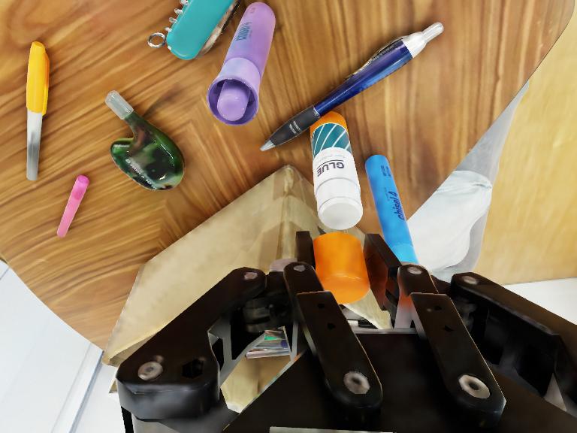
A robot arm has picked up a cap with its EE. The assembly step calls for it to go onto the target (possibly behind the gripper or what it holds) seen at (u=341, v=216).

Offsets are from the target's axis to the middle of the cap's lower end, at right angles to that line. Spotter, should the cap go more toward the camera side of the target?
Yes

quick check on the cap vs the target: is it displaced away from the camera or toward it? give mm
away from the camera, 5.0 mm

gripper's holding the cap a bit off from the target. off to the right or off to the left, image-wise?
to the left

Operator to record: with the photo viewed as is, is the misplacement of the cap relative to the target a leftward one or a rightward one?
Leftward

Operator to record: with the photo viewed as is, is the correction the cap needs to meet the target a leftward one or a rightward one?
Rightward

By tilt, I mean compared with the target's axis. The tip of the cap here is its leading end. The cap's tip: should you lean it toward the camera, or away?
away
